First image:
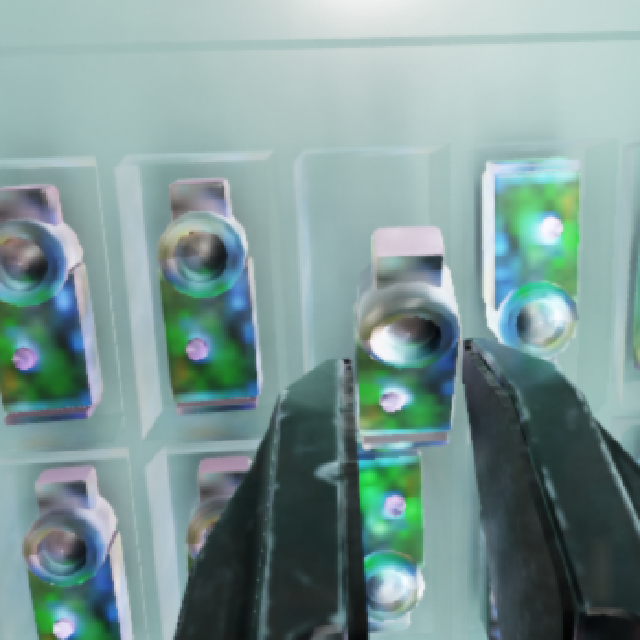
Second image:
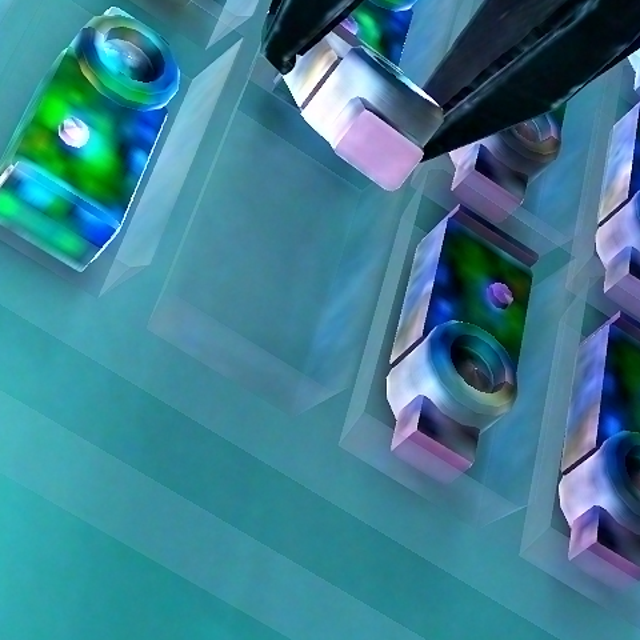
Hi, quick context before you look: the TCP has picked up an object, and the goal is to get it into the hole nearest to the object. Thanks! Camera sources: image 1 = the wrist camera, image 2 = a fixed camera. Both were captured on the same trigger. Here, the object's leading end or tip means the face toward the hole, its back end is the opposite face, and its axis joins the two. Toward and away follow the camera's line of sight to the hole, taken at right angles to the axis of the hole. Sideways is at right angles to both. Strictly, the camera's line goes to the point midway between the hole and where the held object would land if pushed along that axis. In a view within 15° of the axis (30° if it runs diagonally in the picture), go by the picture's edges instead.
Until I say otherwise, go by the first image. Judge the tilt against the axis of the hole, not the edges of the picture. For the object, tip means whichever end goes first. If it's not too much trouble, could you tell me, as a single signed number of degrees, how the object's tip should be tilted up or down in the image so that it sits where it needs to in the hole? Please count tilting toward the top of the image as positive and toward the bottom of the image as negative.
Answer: -31.3°
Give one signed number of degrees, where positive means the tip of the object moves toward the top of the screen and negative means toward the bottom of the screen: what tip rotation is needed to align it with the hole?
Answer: -31.3
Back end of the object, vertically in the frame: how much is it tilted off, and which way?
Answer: 31.3°, down
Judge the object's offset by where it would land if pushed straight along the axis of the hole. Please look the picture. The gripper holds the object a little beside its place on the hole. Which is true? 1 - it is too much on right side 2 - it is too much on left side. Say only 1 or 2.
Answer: 1
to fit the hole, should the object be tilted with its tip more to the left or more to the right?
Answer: left
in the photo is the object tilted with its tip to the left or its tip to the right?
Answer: right
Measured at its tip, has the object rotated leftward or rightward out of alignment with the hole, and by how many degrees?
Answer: Rightward, 2.0°
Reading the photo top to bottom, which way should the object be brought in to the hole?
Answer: Toward the top
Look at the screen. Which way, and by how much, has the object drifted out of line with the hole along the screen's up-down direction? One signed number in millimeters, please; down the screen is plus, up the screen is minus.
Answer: +1.9 mm
